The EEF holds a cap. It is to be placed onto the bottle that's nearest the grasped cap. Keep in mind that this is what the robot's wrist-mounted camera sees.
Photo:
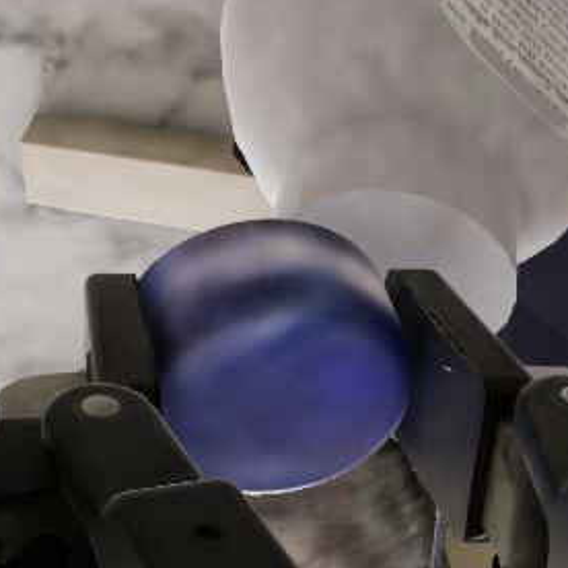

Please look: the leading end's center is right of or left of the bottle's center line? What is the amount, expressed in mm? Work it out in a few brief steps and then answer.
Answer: Leading end at x=251, y=324, bottle at x=382, y=284
Gap along the axis ≈ 11.3 mm
Pushed straight on, it lands at x=265, y=270
Its miss has a component of 116.7 px left
Scale that way ≈ 6.92 px/mm
Offset = 116.7 / 6.92 = 16.9 mm
Answer: left, 16.9 mm
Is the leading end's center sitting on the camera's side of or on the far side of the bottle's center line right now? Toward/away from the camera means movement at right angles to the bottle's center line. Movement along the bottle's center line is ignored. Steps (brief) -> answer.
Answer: Leading end at x=251, y=324, bottle at x=382, y=284
Gap along the axis ≈ 11.3 mm
Pushed straight on, it lands at x=265, y=270
Its miss has a component of 12.0 px away from the camera
Scale that way ≈ 4.77 px/mm
Offset = 12.0 / 4.77 = 2.5 mm
Answer: far side
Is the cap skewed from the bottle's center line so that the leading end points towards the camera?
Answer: no
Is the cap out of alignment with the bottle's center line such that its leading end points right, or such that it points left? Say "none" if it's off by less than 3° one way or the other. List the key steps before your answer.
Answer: Leading end at x=251, y=324
10 mm back along its center line: x=262, y=373
If it were straight, that would be at x=236, y=375
The difference has a component of 24.4 px right
At about 7.37 px/mm, that's 24.4 / 7.37 = 3.3 mm
Its tail end leans asin(3.3 / 10) = 19° that way, so its leading end points left
Answer: left
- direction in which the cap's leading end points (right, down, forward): [-0.01, -0.62, 0.79]
